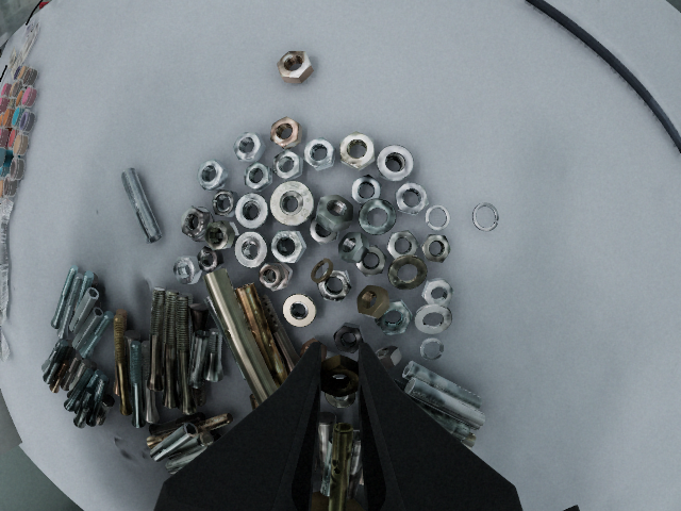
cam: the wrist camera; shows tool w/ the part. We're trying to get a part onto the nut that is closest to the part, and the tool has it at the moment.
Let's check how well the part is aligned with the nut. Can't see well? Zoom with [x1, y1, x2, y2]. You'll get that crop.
[300, 290, 420, 410]
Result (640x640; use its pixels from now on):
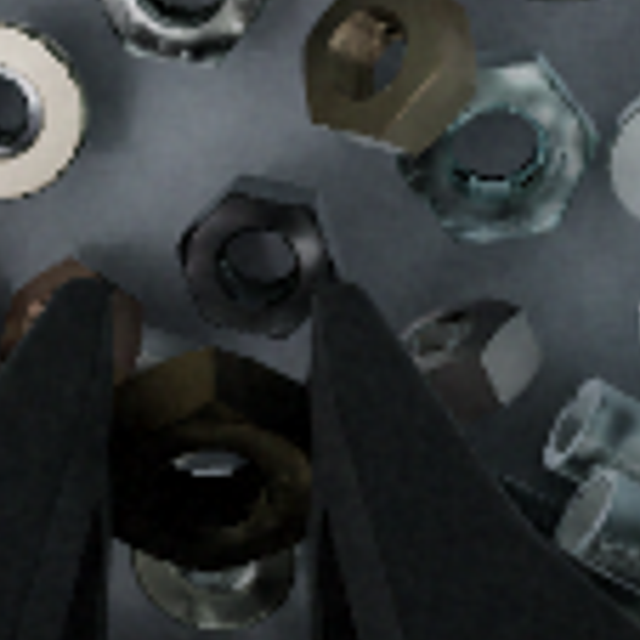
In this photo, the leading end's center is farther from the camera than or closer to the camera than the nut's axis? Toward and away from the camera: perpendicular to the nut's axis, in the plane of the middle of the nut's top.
farther
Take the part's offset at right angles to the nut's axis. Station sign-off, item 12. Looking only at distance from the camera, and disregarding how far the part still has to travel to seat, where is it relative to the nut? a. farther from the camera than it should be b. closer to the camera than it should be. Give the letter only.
a
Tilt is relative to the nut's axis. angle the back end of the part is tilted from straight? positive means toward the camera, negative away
-13°
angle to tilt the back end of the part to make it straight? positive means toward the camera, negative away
+13°
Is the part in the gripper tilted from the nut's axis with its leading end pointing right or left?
left
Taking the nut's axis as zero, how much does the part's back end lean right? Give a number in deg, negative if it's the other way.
12
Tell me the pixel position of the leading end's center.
(209, 430)
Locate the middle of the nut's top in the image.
(257, 268)
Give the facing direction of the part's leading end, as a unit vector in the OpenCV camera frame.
[-0.01, -0.34, 0.94]
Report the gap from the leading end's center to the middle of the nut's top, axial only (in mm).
24 mm
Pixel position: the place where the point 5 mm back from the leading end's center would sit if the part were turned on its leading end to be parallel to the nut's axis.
(199, 461)
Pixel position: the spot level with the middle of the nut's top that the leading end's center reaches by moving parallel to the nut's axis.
(247, 307)
